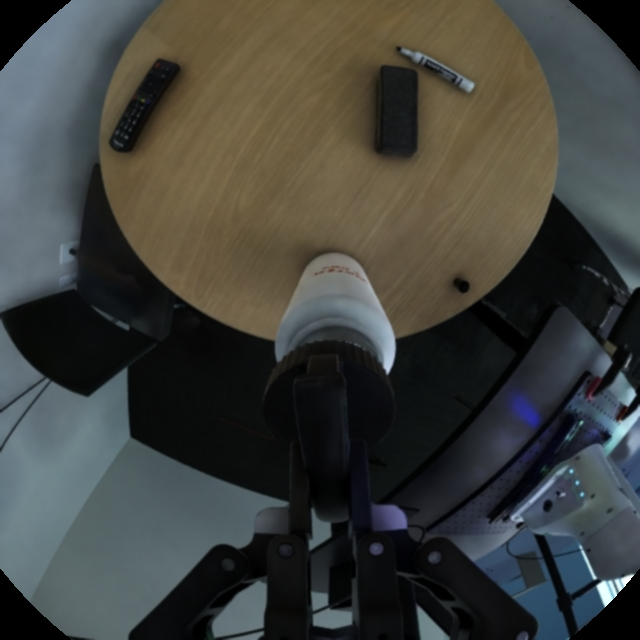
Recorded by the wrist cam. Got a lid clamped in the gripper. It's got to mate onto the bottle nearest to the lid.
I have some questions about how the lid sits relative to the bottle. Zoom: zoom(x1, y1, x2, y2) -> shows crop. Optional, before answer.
zoom(220, 300, 470, 550)
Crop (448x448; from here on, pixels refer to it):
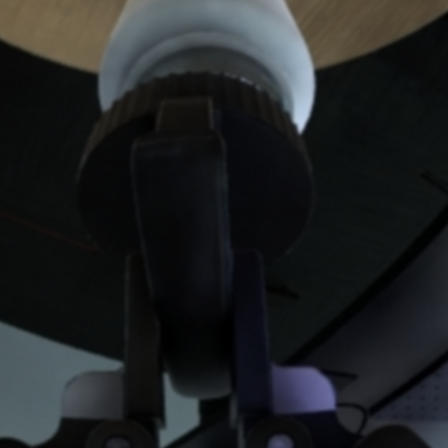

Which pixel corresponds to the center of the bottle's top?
(207, 142)

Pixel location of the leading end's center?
(195, 168)

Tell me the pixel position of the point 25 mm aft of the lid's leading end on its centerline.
(196, 221)

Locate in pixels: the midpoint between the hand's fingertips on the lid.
(193, 270)

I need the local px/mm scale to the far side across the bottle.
2.3

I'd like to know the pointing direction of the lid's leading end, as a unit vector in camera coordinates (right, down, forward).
[0.03, -0.36, 0.93]

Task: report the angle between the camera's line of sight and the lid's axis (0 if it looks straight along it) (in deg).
37

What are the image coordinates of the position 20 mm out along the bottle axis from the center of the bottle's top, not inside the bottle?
(208, 178)

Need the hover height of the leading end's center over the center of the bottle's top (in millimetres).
19.6

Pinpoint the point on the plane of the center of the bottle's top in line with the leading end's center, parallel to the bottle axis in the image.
(196, 134)

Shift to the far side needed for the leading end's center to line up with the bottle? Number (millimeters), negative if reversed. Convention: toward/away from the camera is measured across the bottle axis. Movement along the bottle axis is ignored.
3.7

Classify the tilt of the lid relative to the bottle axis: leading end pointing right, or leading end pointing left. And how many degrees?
1° left
